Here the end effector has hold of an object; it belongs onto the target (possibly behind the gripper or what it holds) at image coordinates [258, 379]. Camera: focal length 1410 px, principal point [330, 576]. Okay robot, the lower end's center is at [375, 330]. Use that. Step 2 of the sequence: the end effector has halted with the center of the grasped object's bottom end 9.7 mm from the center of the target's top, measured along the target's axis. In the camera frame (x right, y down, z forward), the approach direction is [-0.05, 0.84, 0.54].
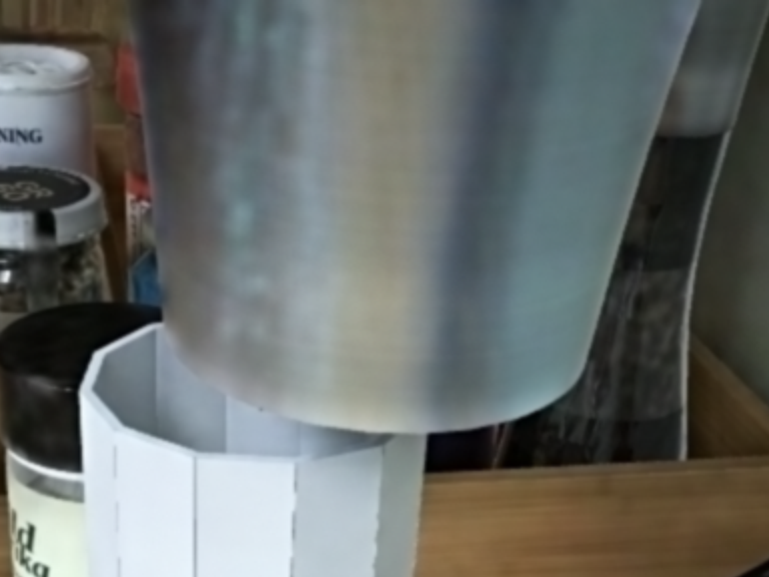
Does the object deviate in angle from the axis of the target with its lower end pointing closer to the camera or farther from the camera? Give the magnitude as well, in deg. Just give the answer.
farther, 2.5 deg

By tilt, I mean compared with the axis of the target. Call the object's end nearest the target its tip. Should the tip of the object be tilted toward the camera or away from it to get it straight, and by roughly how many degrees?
Toward the camera, 2.5°

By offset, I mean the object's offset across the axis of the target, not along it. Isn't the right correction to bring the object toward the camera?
No

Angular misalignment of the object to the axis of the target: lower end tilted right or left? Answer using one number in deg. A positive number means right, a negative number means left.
-0.9

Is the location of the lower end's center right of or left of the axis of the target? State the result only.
right

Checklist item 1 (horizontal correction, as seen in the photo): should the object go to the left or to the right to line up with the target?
Left

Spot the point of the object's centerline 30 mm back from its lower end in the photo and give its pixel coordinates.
[400, 58]

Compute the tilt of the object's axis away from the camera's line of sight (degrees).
64.8 deg

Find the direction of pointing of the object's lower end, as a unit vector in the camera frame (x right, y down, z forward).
[-0.07, 0.81, 0.58]

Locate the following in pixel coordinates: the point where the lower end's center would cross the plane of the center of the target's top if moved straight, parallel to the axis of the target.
[369, 407]
